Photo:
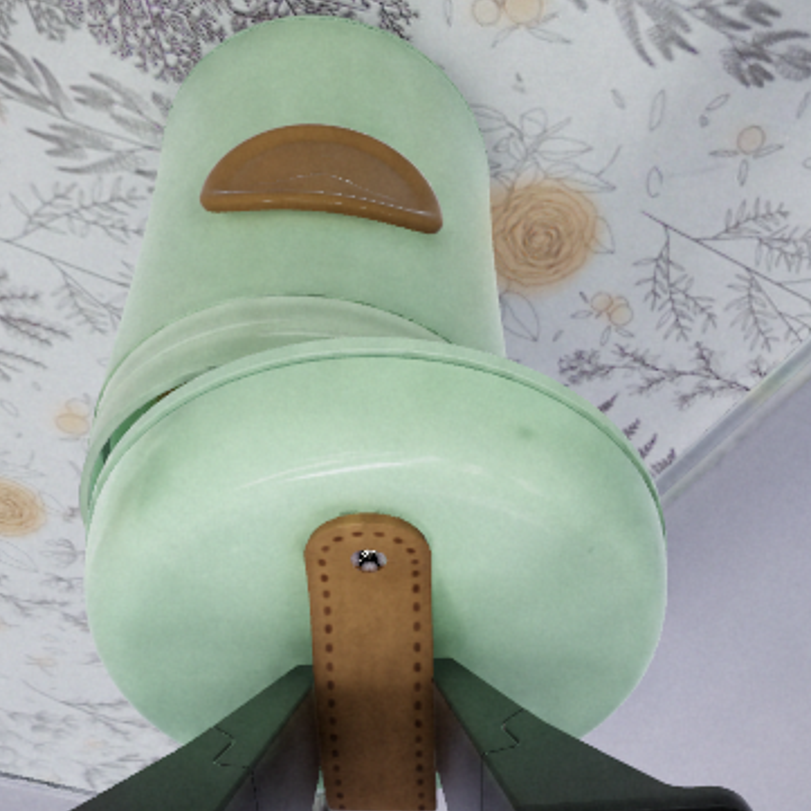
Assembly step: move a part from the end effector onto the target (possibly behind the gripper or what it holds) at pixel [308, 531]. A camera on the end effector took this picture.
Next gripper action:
Shift the part 17 mm left and 28 mm to the far side. Then slide it straight on.
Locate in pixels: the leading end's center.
(383, 568)
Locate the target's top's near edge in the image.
(306, 356)
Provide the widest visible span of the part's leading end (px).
573
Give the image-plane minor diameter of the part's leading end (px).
382
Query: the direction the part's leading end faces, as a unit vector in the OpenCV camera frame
[-0.05, -0.77, 0.64]
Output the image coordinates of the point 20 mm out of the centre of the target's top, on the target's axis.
(304, 596)
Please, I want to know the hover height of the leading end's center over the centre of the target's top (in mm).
34
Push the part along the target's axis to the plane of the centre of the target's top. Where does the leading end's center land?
(383, 451)
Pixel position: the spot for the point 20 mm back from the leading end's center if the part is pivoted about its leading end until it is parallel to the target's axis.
(383, 649)
